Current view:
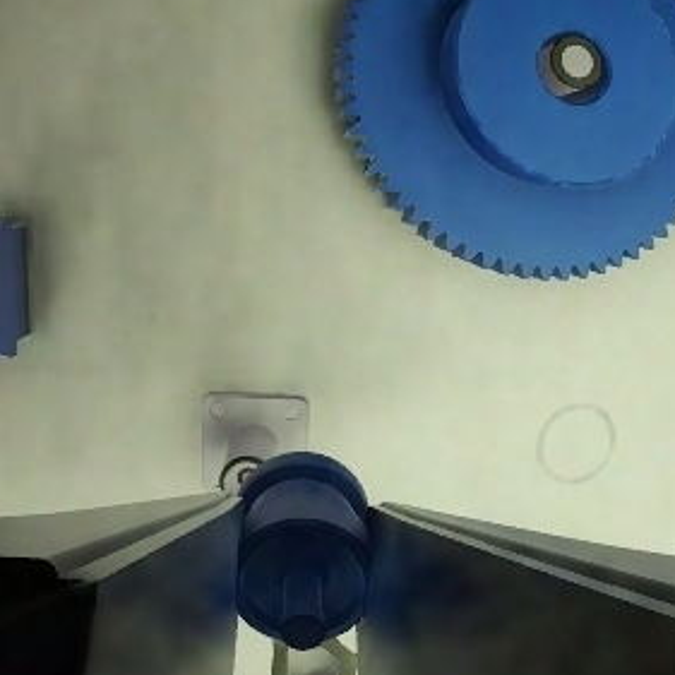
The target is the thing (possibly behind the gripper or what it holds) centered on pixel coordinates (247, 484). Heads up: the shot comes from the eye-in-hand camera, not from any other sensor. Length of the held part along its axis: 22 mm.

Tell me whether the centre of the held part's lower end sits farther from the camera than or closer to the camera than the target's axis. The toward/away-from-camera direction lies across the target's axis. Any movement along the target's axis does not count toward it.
Closer
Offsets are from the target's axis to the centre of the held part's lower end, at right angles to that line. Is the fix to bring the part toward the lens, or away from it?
Away from the lens, 8.1 mm.
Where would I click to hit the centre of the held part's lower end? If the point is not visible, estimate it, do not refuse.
[301, 511]
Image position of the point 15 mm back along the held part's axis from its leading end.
[302, 585]
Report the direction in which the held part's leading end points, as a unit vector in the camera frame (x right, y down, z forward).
[-0.06, -0.35, 0.94]
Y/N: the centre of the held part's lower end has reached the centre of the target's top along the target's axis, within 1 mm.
No
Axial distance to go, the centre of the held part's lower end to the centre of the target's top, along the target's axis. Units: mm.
24.2 mm
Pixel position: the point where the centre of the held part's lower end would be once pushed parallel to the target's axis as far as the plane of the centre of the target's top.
[301, 437]
